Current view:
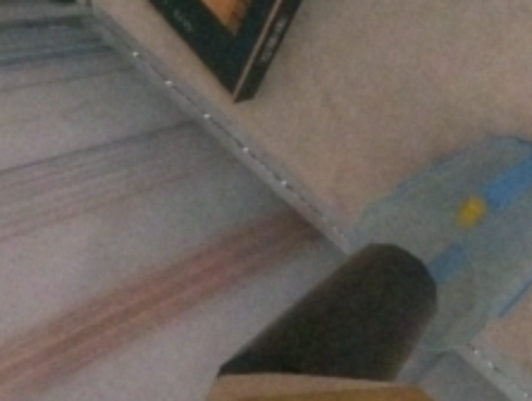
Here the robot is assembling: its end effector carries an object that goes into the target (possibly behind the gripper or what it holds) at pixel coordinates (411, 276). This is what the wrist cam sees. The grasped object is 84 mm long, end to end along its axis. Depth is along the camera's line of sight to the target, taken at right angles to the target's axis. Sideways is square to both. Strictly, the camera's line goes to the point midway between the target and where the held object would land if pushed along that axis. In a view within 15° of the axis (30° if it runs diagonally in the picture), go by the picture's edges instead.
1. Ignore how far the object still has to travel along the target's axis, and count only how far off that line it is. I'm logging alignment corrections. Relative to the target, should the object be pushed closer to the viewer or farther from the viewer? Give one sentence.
It should be pushed closer to the viewer.

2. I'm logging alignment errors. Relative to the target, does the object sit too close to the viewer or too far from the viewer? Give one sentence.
It sits too far from the viewer.

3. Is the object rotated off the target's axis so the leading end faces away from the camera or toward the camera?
away

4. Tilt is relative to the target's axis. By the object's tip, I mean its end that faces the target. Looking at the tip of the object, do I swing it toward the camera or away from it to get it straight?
Toward
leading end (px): (387, 292)
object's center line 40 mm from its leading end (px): (331, 357)
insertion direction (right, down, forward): [0.59, -0.25, 0.76]
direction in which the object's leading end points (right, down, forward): [0.37, -0.20, 0.91]
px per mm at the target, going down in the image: 3.3
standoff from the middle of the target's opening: 5.4 mm
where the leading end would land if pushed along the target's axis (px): (397, 285)
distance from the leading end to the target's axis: 6.9 mm
